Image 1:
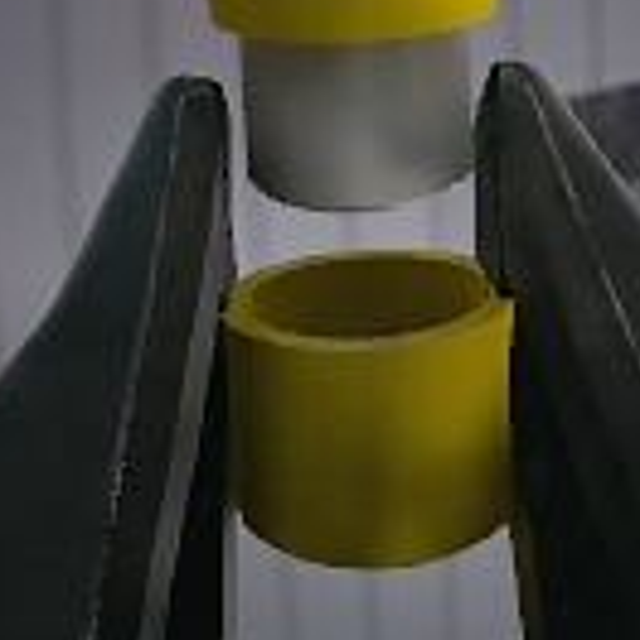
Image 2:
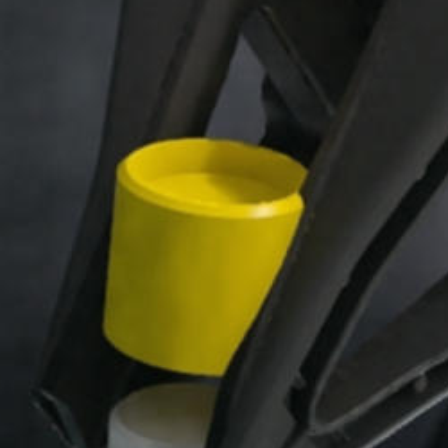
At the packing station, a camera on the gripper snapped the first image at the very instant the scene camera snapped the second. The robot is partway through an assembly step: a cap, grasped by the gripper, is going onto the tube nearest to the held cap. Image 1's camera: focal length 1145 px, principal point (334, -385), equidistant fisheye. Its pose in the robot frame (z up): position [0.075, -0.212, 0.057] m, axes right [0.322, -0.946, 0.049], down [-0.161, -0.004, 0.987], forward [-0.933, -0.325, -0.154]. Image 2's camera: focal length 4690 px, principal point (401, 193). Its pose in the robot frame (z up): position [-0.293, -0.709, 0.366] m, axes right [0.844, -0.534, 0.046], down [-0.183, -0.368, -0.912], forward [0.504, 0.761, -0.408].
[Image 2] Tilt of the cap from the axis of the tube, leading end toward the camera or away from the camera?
Toward
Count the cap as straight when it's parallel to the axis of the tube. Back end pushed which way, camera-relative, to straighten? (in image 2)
Toward the camera.
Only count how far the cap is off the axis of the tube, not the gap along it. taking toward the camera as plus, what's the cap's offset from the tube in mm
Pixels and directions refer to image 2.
-2 mm
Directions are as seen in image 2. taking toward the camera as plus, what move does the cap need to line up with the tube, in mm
+2 mm
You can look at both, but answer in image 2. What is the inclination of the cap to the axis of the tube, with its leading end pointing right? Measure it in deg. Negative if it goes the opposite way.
-3
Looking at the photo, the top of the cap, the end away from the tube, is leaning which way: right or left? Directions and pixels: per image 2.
right
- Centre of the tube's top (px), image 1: (361, 178)
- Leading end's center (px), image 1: (367, 294)
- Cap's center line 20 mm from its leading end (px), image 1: (379, 482)
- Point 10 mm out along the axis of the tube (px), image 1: (366, 278)
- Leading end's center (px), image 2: (203, 334)
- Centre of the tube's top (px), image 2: (185, 413)
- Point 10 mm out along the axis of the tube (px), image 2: (187, 343)
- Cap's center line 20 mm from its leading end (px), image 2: (217, 190)
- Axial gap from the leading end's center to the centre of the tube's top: 10 mm
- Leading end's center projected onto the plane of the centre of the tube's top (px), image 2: (200, 405)
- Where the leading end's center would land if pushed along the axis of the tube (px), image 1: (362, 189)
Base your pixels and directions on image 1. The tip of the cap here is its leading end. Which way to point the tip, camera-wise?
Toward the camera.
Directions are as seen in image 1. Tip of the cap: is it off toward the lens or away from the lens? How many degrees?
Away from the lens, 4°
